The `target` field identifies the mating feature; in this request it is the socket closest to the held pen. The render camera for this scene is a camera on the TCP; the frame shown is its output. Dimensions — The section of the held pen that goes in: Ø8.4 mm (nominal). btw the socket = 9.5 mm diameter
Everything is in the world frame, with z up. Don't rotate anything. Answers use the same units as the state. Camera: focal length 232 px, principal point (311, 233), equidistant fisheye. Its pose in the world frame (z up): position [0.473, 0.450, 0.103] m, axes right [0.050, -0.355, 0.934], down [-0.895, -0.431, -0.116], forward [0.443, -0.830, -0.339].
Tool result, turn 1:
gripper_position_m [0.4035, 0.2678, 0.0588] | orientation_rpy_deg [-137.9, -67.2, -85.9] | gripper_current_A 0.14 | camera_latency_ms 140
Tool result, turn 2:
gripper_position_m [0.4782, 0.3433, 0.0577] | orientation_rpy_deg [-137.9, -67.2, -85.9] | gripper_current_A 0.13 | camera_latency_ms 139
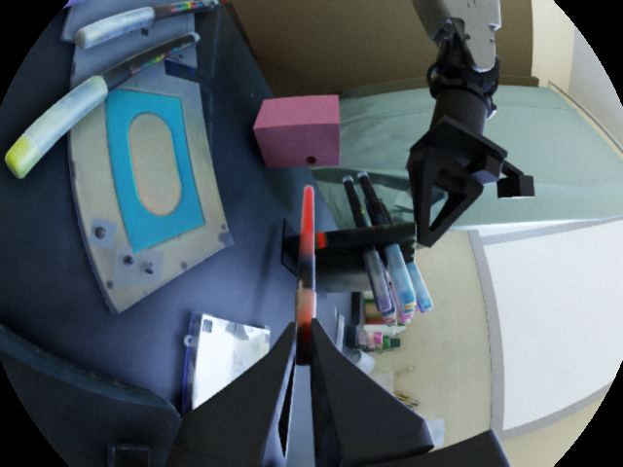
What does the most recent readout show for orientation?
[-137.9, -67.2, -85.9]
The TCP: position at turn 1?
[0.4035, 0.2678, 0.0588]
